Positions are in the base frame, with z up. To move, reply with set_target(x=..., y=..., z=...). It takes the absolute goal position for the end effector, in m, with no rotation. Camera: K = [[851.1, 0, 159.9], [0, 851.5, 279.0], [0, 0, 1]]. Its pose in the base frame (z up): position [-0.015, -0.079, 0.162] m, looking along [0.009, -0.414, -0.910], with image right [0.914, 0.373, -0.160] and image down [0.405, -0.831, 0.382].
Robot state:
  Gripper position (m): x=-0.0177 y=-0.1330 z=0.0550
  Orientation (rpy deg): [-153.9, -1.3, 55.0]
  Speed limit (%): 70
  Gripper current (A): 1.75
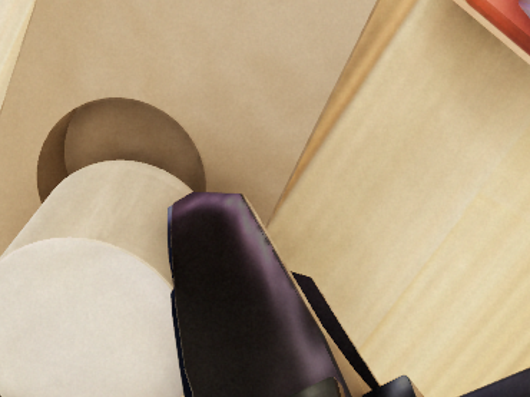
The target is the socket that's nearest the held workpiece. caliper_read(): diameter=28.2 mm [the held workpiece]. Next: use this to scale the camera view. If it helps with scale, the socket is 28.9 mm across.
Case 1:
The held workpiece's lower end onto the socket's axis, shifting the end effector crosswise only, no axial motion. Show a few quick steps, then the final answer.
Now at x=-0.0177 y=-0.1330 z=0.0550
Move by x=-0.0059 y=0.0036 z=0.0000
x: -0.0177 - 0.0059 = -0.0236
y: -0.1330 + 0.0036 = -0.1294
z: 0.0550 + 0.0000 = 0.0550
=> set_target(x=-0.0236, y=-0.1294, z=0.0550)
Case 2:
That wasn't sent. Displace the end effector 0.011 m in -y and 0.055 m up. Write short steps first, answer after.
Now at x=-0.0177 y=-0.1330 z=0.0550
Move by x=0.0000 y=-0.0110 z=0.0550
x: -0.0177 + 0.0000 = -0.0177
y: -0.1330 - 0.0110 = -0.1440
z: 0.0550 + 0.0550 = 0.1100
=> set_target(x=-0.0177, y=-0.1440, z=0.1100)
